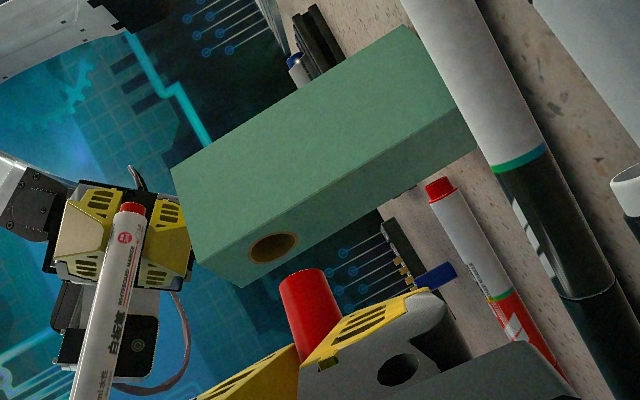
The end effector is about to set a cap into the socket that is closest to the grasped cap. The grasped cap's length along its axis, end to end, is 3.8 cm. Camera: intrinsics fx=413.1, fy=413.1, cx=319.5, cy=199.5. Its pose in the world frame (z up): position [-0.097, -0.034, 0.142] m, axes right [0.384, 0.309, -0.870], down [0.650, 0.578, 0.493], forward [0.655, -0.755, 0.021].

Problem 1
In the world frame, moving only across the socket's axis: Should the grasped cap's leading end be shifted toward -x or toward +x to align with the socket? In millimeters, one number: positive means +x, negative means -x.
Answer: 7.7
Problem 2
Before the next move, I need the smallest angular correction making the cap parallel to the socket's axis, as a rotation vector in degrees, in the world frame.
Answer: [-4, 1, -1]
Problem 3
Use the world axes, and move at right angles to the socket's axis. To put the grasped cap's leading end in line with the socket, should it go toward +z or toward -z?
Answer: +z
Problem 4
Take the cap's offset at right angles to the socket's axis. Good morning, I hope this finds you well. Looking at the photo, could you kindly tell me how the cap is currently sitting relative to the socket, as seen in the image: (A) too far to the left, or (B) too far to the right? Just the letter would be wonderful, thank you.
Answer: B
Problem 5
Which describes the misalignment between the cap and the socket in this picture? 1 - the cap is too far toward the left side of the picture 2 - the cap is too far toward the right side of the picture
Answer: 2
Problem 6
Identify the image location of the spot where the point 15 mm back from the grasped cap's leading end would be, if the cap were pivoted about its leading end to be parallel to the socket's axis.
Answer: (320, 322)
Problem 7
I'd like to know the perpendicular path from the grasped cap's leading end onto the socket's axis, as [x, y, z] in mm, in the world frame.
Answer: [7.7, -2.1, 6.1]
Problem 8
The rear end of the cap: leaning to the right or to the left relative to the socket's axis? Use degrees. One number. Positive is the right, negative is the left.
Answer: -4
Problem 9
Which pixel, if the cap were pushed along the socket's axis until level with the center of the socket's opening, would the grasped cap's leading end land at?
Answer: (279, 230)
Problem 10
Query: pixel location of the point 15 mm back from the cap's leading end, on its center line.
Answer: (316, 323)
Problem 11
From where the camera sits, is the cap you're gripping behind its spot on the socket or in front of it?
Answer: In front
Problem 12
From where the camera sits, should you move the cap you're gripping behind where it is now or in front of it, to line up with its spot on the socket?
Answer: Behind
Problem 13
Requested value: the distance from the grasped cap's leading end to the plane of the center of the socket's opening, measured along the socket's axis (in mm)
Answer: 21.3 mm
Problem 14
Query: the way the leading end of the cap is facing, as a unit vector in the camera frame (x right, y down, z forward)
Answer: [-0.33, -0.75, 0.57]
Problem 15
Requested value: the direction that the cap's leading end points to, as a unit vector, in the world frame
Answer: [-0.24, -0.97, -0.07]
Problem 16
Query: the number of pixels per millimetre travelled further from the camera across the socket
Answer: 1.4
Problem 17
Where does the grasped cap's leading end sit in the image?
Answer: (301, 281)
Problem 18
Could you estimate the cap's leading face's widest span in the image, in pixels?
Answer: 47 px
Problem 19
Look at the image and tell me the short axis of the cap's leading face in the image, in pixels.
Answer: 20 px
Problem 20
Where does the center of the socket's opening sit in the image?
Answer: (272, 247)
